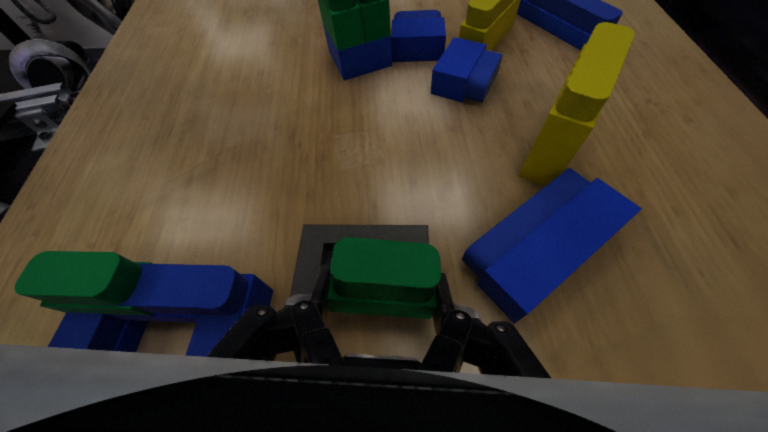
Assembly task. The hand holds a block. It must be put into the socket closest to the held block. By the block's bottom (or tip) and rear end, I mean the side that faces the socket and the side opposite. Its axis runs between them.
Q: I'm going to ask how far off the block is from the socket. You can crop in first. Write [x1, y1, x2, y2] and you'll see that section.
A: [270, 160, 530, 420]
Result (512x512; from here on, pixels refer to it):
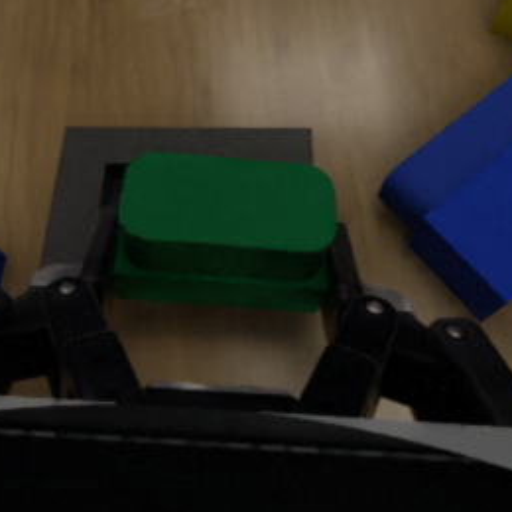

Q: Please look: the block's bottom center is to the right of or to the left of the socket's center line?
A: right

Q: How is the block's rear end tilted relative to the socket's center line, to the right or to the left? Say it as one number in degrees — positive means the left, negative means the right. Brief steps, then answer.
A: Bottom at [219, 259]
30 mm back along its center line: [226, 215]
If it were straight, that would be at [212, 228]
The difference has a component of 17.5 px to the right
At about 3.5 px/mm, that's 17.5 / 3.5 = 5.0 mm
Its rear end leans asin(5.0 / 30) = 10° that way, so its bottom points to the left
Final answer: -10

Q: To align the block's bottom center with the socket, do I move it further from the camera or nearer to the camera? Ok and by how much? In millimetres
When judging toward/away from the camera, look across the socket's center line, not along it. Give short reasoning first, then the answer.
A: Bottom at [219, 259], socket at [188, 206]
Gap along the axis ≈ 8.3 mm
Pushed straight in, it lands at [221, 266]
Its miss has a component of 67.3 px nearer to the camera
Scale that way ≈ 2.77 px/mm
Offset = 67.3 / 2.77 = 24.3 mm
Final answer: further, 24.3 mm

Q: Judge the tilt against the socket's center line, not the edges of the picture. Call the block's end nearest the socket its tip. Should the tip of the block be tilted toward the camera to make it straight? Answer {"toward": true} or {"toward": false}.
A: {"toward": false}

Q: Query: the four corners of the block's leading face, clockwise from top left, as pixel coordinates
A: [129, 209], [313, 223], [317, 313], [115, 298]

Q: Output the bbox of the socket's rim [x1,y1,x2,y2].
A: [93, 163, 279, 252]

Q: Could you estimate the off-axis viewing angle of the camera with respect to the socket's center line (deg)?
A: 22 degrees

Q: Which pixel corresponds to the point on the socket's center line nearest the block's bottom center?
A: [185, 197]
